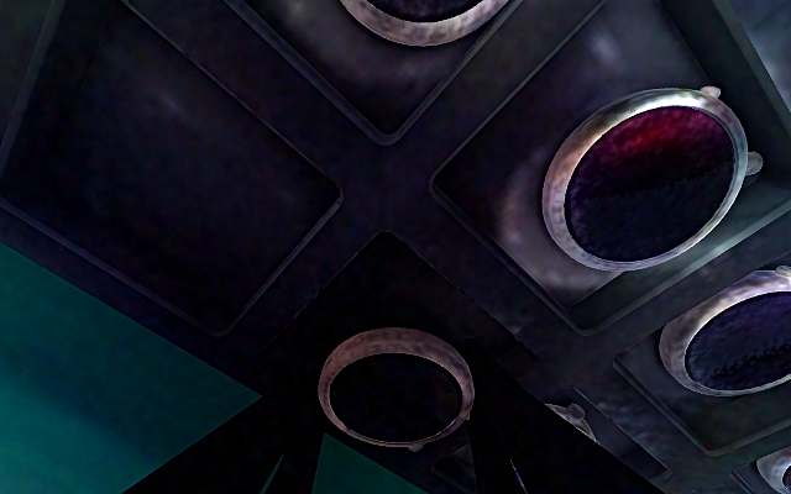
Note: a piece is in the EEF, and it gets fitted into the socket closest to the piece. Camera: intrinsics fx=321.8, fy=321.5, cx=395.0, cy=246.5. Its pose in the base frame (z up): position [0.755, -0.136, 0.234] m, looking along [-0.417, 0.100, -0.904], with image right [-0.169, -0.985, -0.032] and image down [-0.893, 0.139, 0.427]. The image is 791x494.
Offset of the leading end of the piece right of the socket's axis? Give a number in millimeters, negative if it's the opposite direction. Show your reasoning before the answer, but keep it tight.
Leading end at (396, 379), socket at (397, 362)
Gap along the axis ≈ 1.5 mm
Pushed straight in, it lands at (396, 376)
Its miss has a component of 0.3 px left
Scale that way ≈ 3.24 px/mm
Offset = 0.3 / 3.24 = 0.1 mm
=> -0.1
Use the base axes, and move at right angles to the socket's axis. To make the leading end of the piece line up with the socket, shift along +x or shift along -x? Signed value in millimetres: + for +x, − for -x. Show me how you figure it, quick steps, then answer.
Move right ≈ 0.1 mm, along [-0.19, -0.98, 0.00]
Move farther from the camera ≈ -5.7 mm, along [-0.98, 0.19, 0.00]
x: 0.1 × -0.19 + -5.7 × -0.98 = 5.6 mm
=> +5.6
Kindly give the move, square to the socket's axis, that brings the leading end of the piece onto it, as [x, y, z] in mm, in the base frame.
[5.6, -1.2, 0.0]
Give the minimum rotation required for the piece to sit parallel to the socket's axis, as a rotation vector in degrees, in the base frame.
[0, 2, 0]
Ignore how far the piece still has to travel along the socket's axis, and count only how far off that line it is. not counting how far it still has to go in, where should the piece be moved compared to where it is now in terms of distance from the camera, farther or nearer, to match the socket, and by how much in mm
nearer, 5.7 mm
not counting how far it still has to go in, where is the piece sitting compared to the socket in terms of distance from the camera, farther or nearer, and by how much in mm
farther, 5.7 mm
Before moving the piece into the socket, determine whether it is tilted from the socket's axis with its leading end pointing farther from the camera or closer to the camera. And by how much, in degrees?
closer, 2°
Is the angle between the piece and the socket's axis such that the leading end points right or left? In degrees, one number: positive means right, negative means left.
0
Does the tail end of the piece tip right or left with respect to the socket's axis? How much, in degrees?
0°
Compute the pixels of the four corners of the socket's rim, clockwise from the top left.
(384, 225), (546, 364), (405, 454), (252, 360)
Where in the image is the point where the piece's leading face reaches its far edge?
(394, 425)
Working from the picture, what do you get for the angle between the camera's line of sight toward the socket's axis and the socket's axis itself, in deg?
45°
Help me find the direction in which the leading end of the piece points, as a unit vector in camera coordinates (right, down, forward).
[0.03, -0.46, 0.89]
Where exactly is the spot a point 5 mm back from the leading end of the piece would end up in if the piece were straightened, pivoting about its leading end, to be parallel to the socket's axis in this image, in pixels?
(395, 393)
